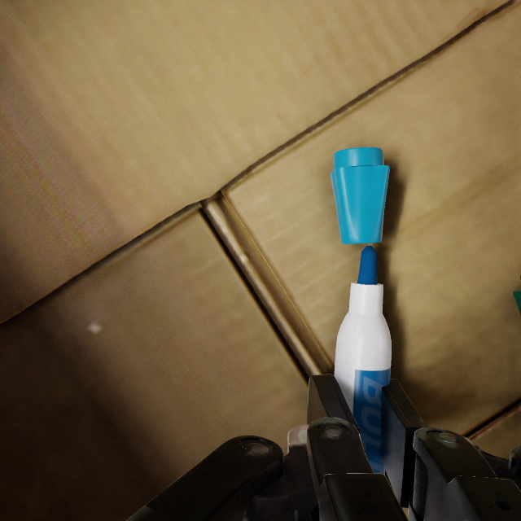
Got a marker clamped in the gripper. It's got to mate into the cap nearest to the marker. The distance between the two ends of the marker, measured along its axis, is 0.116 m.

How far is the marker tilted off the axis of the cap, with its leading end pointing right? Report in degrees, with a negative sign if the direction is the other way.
+5.1

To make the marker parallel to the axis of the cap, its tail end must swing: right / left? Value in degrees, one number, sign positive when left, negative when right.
-5.1
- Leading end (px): (369, 245)
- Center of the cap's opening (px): (361, 243)
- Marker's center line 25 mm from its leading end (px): (364, 324)
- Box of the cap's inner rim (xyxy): [343, 242, 379, 243]
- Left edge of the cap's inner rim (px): (343, 243)
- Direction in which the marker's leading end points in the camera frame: [0.05, -1.00, -0.05]
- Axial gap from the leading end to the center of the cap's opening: 1 mm
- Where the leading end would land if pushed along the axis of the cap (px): (369, 242)
